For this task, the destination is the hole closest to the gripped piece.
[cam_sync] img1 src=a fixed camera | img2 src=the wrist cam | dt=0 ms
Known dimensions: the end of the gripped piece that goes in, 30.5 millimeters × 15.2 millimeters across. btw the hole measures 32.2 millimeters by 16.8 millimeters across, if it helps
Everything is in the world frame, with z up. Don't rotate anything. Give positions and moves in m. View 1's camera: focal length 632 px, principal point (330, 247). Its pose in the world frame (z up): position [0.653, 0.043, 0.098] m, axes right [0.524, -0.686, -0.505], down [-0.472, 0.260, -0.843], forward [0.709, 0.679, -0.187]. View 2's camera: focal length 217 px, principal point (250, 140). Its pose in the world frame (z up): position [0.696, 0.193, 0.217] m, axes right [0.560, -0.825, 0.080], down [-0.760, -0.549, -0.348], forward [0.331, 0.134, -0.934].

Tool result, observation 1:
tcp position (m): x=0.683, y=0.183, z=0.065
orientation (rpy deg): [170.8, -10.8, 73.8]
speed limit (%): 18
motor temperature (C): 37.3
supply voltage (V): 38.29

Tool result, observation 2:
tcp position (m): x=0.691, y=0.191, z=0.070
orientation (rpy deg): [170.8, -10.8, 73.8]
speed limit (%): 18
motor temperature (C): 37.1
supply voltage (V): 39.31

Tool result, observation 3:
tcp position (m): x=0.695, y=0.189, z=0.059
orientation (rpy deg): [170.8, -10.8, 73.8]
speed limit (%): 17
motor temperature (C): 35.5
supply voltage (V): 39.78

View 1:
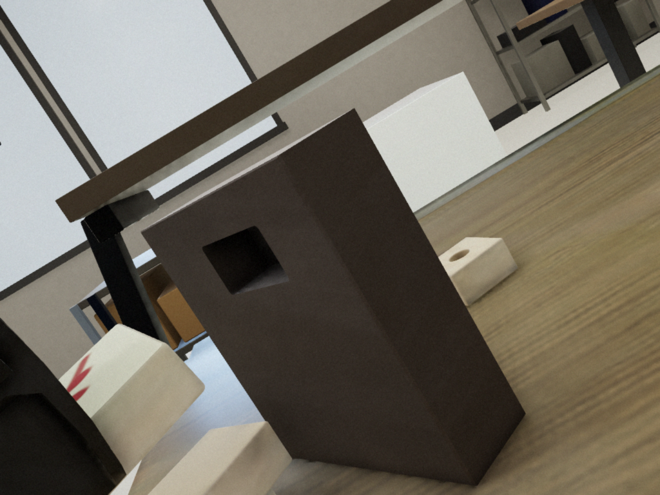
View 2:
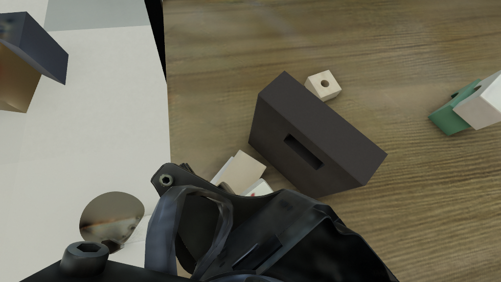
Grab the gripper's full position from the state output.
x=0.695, y=0.189, z=0.059
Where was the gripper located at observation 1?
x=0.683, y=0.183, z=0.065
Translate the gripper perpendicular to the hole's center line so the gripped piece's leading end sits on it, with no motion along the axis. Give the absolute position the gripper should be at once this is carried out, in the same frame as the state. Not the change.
x=0.696, y=0.195, z=0.063
